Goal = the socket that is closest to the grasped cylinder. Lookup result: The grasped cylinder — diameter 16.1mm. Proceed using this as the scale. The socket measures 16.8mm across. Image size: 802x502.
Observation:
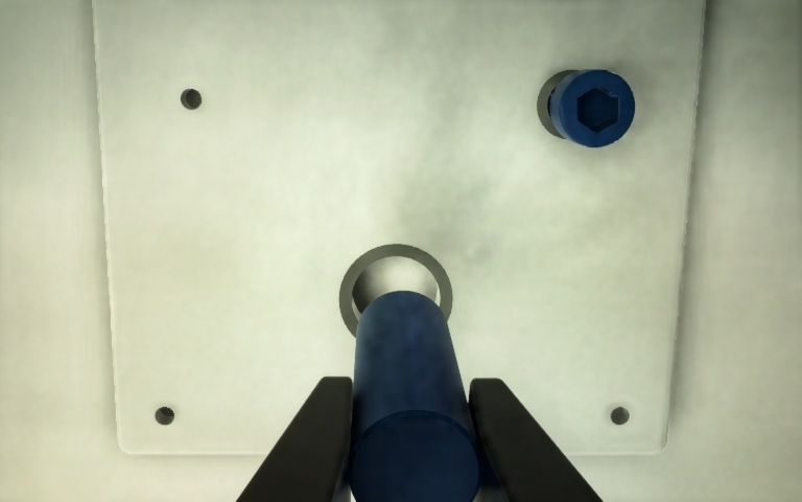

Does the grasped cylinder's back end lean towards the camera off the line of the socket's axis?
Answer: no
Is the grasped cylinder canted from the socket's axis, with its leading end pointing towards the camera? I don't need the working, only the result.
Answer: yes
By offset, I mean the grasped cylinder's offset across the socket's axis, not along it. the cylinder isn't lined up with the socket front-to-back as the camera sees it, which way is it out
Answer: back, away from the camera
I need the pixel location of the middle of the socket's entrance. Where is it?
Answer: (396, 299)
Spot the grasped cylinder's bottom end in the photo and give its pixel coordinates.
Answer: (402, 333)
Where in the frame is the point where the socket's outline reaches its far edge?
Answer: (401, 342)
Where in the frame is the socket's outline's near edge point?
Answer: (390, 256)
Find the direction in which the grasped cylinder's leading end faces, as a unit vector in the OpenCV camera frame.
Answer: [-0.03, -0.25, 0.97]
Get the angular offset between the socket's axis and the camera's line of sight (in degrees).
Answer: 16°
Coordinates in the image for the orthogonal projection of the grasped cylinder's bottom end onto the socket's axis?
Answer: (398, 324)
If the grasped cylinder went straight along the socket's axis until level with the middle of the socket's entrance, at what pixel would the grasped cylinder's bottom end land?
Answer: (399, 308)
